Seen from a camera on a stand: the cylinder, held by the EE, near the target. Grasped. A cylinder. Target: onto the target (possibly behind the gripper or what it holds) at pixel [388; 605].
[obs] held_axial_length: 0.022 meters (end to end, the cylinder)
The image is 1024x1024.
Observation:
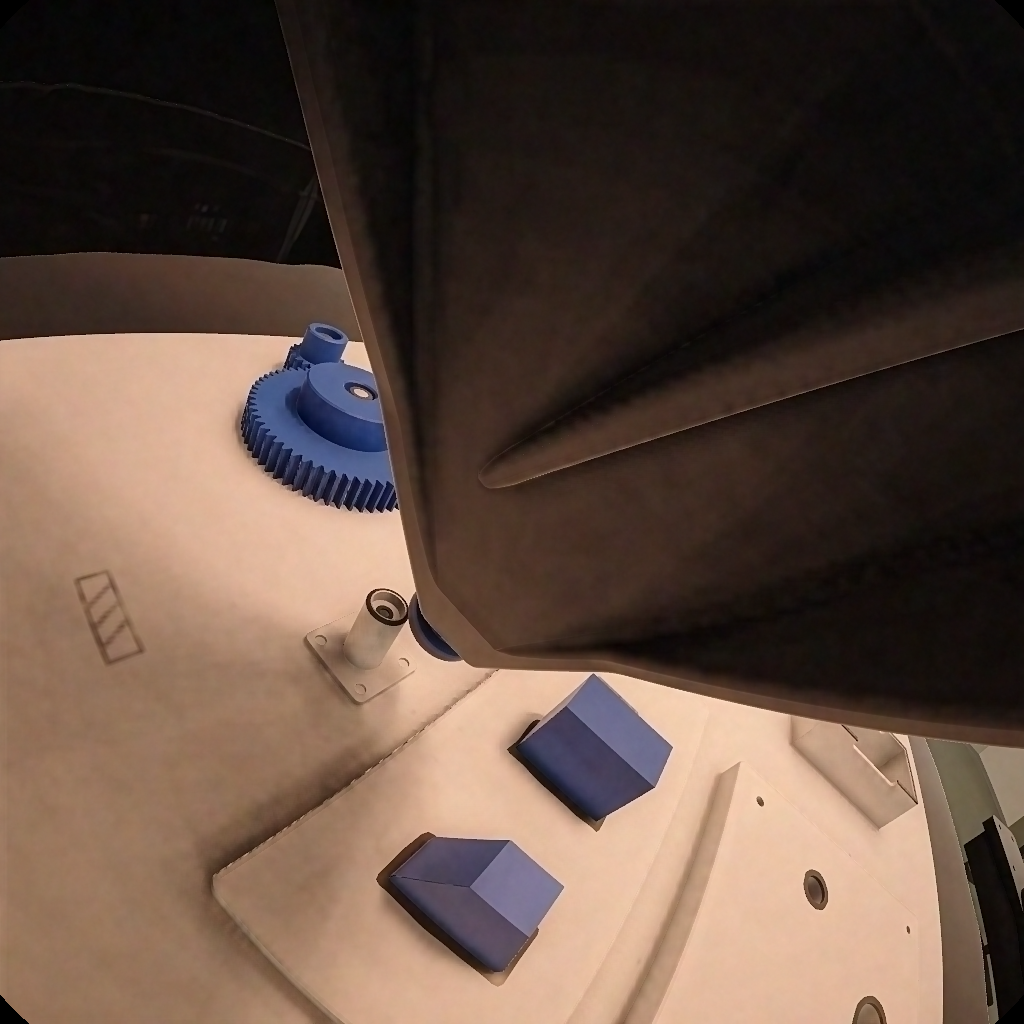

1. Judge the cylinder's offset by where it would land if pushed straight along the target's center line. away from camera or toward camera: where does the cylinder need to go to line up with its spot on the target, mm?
away from camera, 0.9 mm
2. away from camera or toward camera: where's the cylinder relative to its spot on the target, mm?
toward camera, 0.9 mm
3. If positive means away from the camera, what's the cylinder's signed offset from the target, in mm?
-0.9 mm
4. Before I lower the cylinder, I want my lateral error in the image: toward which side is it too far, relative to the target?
The right.
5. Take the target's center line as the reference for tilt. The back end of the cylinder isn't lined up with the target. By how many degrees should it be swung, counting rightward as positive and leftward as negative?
-10°
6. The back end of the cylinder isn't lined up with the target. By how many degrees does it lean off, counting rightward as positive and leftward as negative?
+10°
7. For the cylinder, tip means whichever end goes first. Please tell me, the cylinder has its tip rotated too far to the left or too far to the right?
Too far to the left.
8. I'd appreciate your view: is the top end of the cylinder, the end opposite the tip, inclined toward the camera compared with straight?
Yes
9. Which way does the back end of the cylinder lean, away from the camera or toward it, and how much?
Toward the camera, 18 degrees.
